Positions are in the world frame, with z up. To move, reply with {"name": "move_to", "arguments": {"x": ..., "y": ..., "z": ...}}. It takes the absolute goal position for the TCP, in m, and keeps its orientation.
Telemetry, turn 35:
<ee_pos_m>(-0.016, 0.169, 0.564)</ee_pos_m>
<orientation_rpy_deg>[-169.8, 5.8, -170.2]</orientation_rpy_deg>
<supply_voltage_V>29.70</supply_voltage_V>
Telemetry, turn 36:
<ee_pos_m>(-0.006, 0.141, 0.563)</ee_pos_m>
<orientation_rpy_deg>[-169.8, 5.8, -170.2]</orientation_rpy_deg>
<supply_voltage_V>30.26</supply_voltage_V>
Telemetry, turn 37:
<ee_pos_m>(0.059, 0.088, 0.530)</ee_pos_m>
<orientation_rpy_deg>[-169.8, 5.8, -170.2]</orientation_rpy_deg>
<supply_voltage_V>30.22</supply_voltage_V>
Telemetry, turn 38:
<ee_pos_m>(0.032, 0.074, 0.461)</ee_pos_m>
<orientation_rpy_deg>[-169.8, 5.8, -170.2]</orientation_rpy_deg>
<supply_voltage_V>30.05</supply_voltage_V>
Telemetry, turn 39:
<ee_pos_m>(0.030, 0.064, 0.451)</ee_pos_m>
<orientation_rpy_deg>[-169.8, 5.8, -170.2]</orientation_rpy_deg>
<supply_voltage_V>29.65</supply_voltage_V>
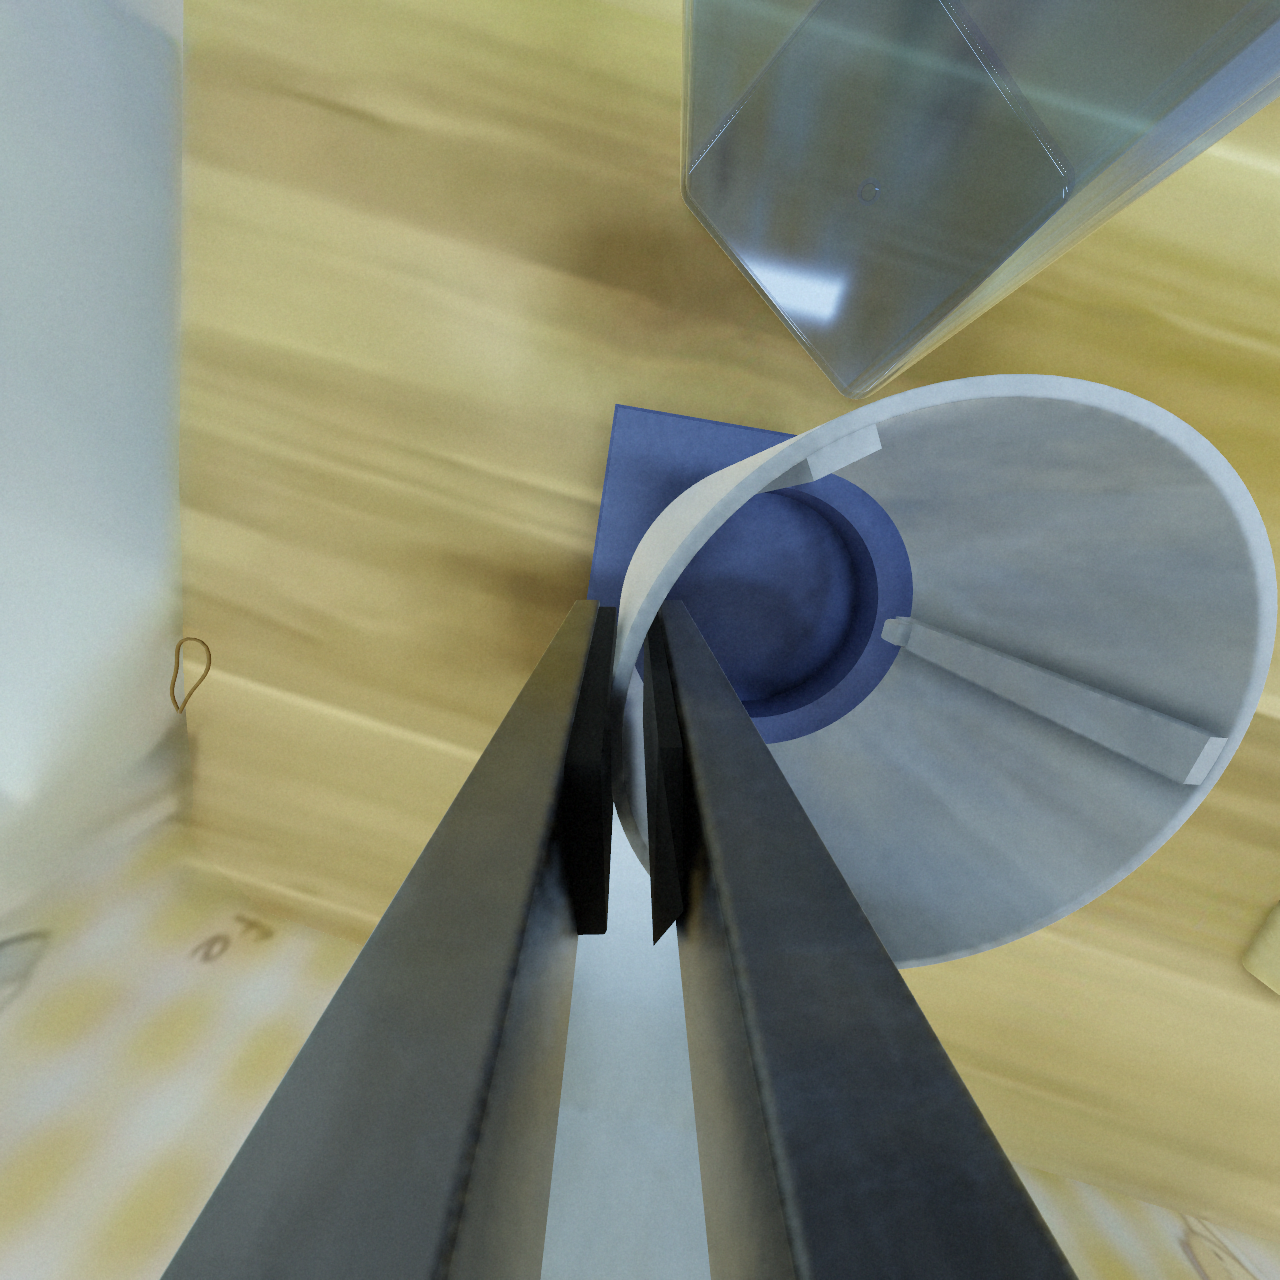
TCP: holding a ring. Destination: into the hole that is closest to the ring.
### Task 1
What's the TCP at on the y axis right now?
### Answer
0.064 m
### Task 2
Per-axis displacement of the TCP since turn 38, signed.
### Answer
(-0.002, -0.010, -0.010)
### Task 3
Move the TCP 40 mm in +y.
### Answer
{"name": "move_to", "arguments": {"x": 0.030, "y": 0.104, "z": 0.451}}
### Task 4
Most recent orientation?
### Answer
[-169.8, 5.8, -170.2]
